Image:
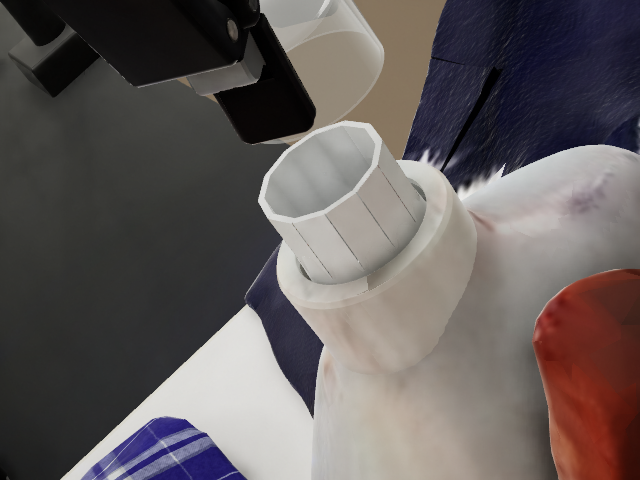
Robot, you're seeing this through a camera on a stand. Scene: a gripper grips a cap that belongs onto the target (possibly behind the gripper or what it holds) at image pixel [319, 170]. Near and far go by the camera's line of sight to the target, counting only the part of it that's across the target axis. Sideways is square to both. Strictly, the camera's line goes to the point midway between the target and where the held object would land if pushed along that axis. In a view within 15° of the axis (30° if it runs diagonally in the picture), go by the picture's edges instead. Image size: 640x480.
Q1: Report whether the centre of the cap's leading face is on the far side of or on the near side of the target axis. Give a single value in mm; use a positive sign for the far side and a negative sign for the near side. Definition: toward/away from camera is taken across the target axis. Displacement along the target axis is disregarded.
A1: 8.6
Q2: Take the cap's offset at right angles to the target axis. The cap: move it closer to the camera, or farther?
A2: Closer
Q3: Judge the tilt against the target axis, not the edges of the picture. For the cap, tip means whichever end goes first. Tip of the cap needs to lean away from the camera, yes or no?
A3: No
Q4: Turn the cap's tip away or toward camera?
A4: toward
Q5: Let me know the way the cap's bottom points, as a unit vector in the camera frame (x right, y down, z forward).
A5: [0.45, 0.65, 0.61]
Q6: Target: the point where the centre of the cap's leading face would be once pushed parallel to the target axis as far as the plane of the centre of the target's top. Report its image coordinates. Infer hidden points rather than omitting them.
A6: [342, 134]
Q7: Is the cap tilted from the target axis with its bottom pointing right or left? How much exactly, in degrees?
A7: Left, 1°
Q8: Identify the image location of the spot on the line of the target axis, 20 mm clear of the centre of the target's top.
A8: [284, 120]
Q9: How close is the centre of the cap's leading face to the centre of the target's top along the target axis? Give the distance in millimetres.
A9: 19.4 mm
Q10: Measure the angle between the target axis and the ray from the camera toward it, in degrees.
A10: 57°
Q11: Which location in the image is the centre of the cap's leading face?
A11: [309, 85]
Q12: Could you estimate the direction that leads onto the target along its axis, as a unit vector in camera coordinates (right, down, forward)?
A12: [0.48, 0.66, 0.58]
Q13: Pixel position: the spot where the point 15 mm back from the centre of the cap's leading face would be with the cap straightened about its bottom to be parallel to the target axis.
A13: [283, 45]
